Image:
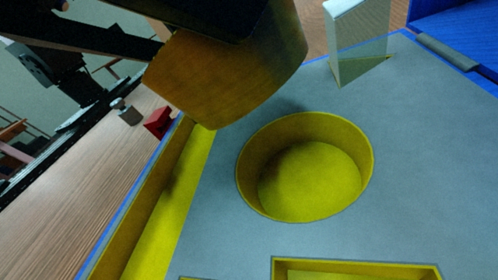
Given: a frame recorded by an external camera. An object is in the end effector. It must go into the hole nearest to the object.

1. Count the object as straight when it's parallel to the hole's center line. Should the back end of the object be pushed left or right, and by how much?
Right, 13°
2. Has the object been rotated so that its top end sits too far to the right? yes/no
no
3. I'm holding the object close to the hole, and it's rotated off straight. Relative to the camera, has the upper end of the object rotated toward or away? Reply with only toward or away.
away
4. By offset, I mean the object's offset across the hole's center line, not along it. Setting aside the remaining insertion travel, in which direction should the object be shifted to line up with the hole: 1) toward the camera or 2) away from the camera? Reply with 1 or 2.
1
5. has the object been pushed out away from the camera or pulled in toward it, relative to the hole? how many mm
pushed out away from the camera, 15 mm
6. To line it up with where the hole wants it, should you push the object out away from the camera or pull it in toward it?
Pull in
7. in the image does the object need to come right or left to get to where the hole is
right
